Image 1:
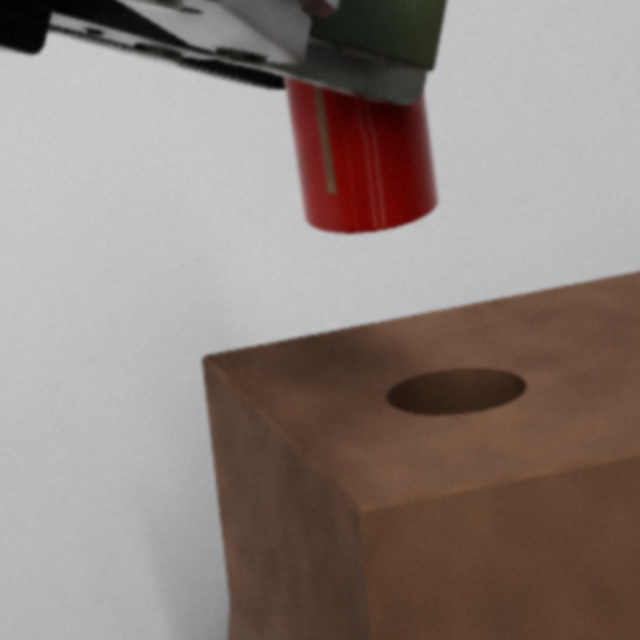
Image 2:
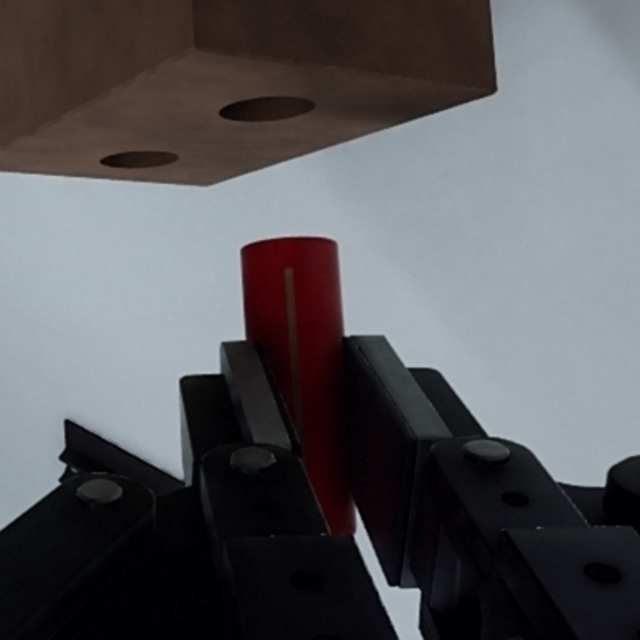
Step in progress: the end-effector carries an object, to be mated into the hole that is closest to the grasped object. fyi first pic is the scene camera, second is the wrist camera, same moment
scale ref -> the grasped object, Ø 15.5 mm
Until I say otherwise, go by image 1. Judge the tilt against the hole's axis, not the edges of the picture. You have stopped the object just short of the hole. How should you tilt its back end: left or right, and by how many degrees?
Right, 2°
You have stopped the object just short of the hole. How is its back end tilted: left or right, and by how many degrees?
Left, 2°
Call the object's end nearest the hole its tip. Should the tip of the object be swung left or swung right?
It should be swung left.
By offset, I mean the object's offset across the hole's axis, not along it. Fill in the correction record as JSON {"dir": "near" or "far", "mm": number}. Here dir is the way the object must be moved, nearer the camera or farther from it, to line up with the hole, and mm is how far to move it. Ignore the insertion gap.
{"dir": "far", "mm": 7.6}
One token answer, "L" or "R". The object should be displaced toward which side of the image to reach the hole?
R
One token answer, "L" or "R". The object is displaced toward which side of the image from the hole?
L
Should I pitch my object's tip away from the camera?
No.
